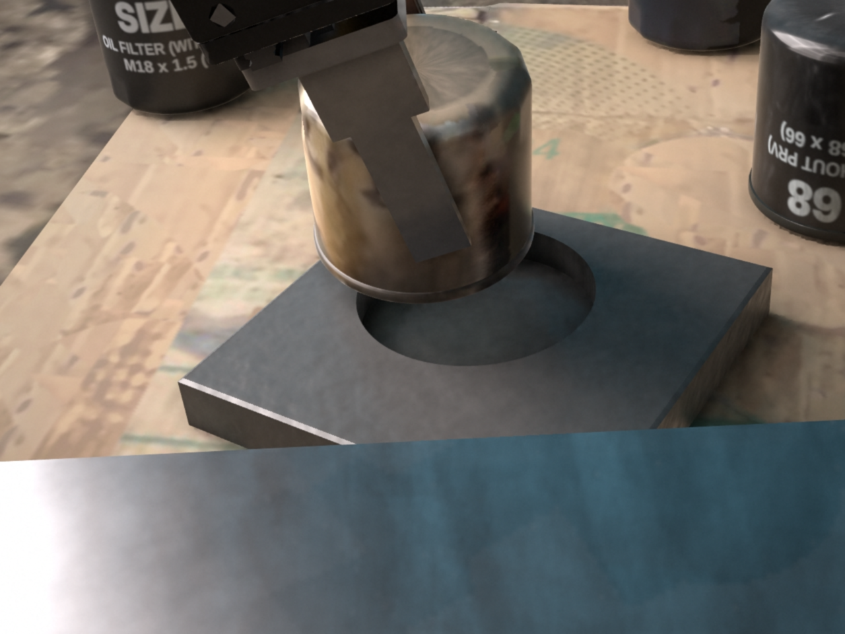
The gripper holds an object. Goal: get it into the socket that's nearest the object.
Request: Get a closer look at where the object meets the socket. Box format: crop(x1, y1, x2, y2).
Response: crop(60, 0, 580, 520)
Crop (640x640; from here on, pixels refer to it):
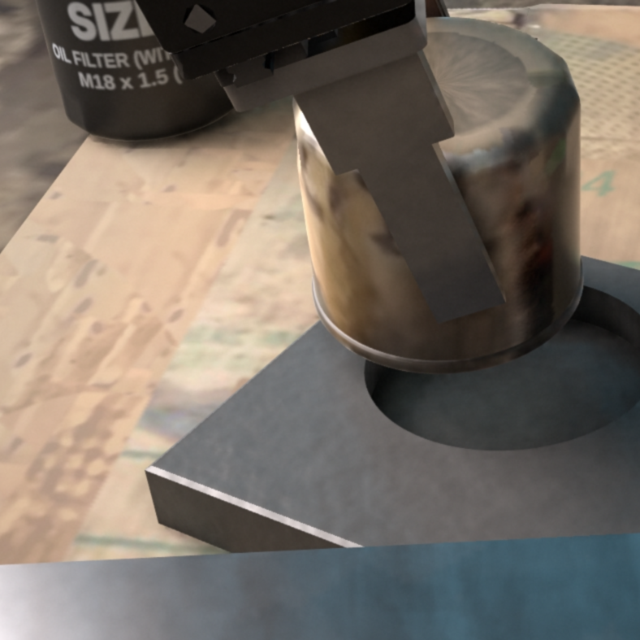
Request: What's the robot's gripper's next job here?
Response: Swing the object's back end 7 degrees away from the camera, pivoting on its leading end. Move the object 14 mm right and 17 mm towards the camera. Then push it straight in.
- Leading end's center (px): (448, 287)
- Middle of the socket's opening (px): (510, 358)
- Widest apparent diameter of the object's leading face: 266 px
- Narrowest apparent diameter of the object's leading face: 171 px
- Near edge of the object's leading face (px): (454, 377)
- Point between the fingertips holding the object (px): (461, 202)
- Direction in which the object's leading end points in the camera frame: [0.05, 0.72, 0.69]
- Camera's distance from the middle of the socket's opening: 39.8 cm
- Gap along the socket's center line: 11 mm
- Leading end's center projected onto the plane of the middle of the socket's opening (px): (452, 324)
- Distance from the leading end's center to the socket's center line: 22 mm
